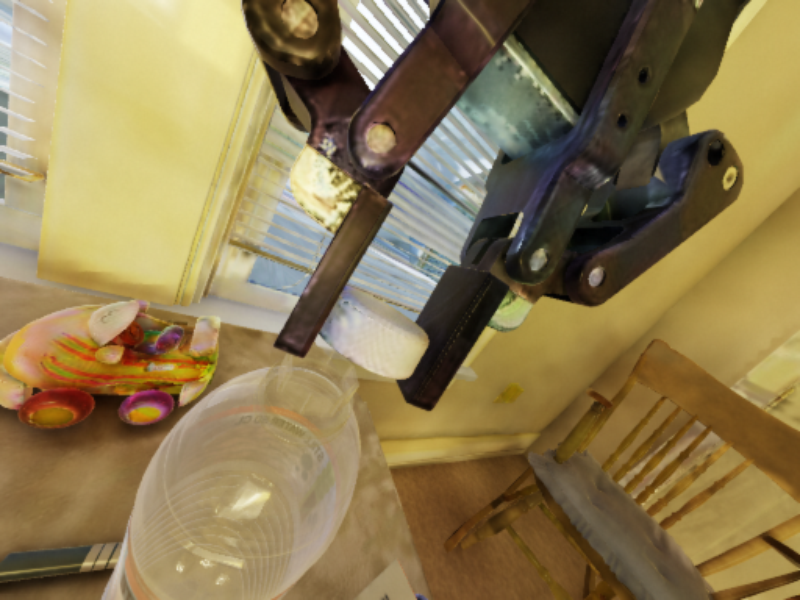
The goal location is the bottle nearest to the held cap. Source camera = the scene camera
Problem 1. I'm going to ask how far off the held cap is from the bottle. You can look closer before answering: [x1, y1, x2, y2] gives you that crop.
[230, 260, 500, 530]
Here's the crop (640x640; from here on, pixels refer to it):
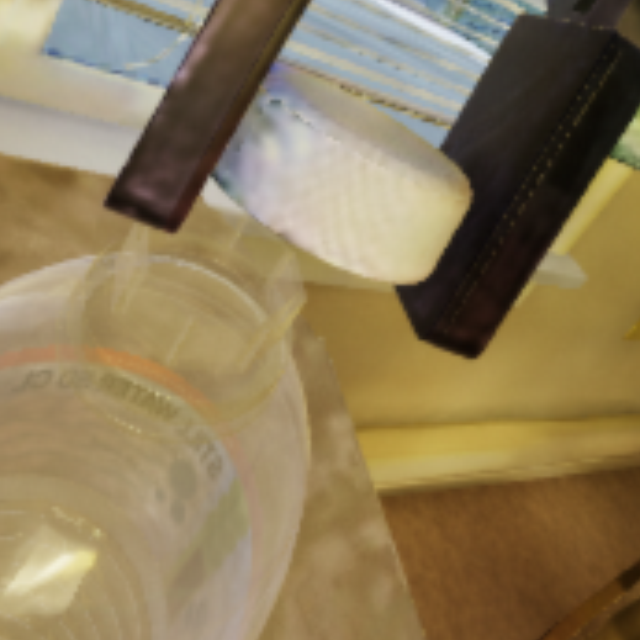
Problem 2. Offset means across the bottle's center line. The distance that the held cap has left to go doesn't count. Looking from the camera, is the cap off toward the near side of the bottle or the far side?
Near side
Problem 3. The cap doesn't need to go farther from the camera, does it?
Yes, it does.
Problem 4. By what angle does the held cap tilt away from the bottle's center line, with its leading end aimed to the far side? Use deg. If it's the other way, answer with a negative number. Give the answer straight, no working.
-11
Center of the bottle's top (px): (225, 259)
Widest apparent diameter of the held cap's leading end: 264 px
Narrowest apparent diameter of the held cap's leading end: 83 px
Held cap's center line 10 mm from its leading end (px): (364, 126)
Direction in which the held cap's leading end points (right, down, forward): [-0.51, 0.86, 0.08]
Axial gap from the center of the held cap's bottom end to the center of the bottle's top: 17.1 mm
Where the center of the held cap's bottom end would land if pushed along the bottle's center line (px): (251, 310)
